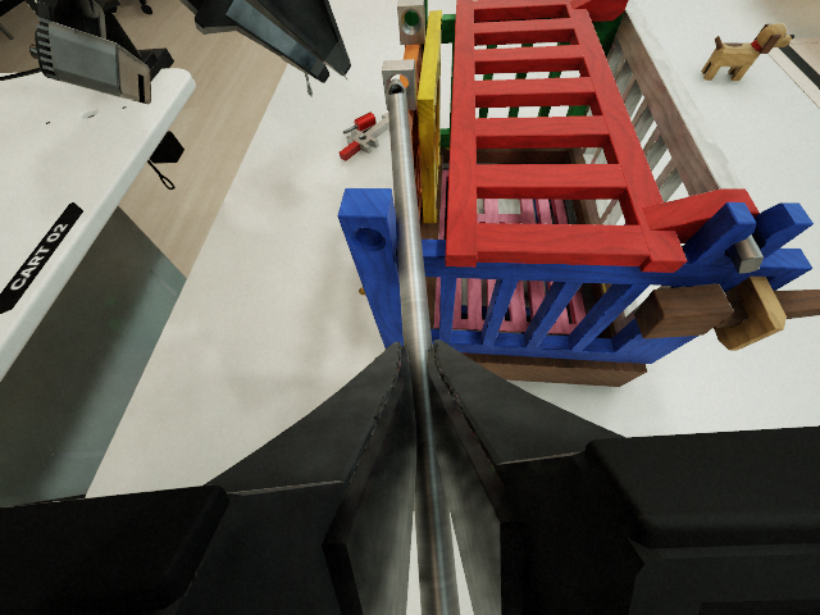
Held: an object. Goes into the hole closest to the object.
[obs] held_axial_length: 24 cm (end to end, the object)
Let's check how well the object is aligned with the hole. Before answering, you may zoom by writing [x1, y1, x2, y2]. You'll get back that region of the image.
[310, 20, 440, 150]
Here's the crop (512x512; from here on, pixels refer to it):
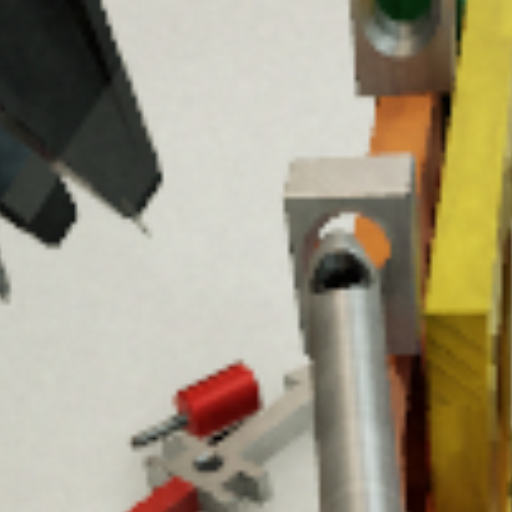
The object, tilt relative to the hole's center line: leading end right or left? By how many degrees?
left, 10 degrees
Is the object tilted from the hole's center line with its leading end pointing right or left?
left
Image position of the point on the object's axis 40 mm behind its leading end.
(360, 505)
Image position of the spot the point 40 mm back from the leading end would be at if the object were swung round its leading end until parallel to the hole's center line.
(292, 477)
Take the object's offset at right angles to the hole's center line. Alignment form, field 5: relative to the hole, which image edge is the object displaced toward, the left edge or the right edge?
Left edge
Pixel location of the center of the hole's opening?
(352, 263)
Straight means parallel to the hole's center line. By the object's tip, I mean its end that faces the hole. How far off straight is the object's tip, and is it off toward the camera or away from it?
2°, toward the camera
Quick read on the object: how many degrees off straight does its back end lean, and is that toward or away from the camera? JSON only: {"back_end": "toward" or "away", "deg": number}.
{"back_end": "away", "deg": 2}
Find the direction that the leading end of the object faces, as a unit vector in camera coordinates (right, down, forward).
[-0.07, -0.91, 0.42]
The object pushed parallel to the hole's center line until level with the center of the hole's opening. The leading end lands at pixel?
(343, 230)
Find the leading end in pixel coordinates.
(339, 249)
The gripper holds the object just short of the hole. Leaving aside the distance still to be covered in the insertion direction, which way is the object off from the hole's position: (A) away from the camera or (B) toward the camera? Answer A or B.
B
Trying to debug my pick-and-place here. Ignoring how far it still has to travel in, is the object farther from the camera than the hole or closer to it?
Closer
